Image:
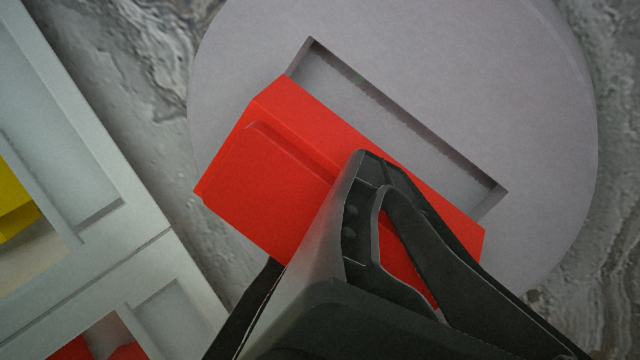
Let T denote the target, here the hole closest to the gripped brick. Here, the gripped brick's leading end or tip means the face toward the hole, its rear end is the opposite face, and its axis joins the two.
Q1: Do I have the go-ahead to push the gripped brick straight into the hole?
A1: Yes. It's lined up and straight, so guide it straight in.
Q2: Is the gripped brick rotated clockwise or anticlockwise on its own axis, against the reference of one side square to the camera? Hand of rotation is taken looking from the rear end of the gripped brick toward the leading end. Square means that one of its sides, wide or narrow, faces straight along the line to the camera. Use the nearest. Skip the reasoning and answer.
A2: clockwise
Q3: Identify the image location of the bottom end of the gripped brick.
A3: (349, 193)
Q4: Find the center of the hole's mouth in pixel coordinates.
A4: (371, 158)
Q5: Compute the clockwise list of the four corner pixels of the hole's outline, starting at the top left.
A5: (309, 34), (509, 191), (427, 269), (247, 129)
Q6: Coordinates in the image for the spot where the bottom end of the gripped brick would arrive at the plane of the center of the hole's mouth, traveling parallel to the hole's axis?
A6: (369, 162)
